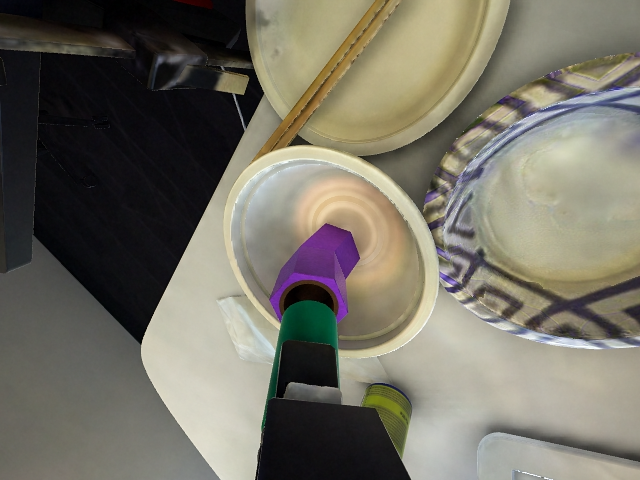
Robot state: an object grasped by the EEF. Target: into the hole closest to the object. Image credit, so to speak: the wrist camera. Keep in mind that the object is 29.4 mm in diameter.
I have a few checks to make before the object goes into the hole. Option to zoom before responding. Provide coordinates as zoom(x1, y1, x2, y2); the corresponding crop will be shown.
zoom(250, 220, 390, 360)
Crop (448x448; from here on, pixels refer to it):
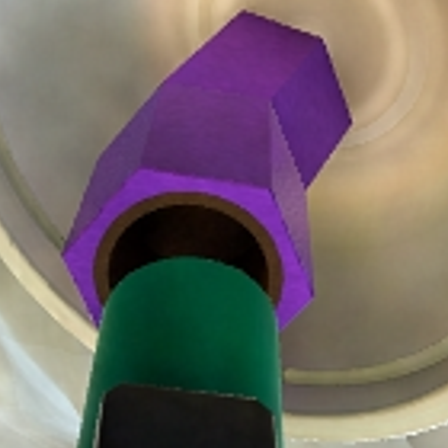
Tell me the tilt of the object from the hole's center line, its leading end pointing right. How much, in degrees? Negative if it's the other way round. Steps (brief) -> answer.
Leading end at (189, 327)
10 mm back along its center line: (186, 370)
If it were straight, that would be at (184, 364)
The difference has a component of 2.5 px right
At about 6.36 px/mm, that's 2.5 / 6.36 = 0.4 mm
Its tail end leans asin(0.4 / 10) = 2° that way, so its leading end points left
Answer: -2
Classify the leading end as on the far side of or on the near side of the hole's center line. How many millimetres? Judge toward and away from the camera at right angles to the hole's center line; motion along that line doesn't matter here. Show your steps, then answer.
Leading end at (189, 327), hole at (188, 277)
Gap along the axis ≈ 19.9 mm
Pushed straight in, it lands at (197, 265)
Its miss has a component of 12.9 px to the near side
Scale that way ≈ 4.71 px/mm
Offset = 12.9 / 4.71 = 2.7 mm
Answer: near side, 2.7 mm
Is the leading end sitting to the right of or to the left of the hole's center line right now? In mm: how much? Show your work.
Leading end at (189, 327), hole at (188, 277)
Gap along the axis ≈ 19.9 mm
Pushed straight in, it lands at (197, 265)
Its miss has a component of 7.7 px right
Scale that way ≈ 5.38 px/mm
Offset = 7.7 / 5.38 = 1.4 mm
Answer: right, 1.4 mm
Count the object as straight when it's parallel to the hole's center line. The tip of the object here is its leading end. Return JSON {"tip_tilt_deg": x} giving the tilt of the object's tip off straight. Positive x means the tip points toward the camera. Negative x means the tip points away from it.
{"tip_tilt_deg": 6}
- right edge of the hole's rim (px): (268, 287)
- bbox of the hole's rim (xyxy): [107, 204, 269, 346]
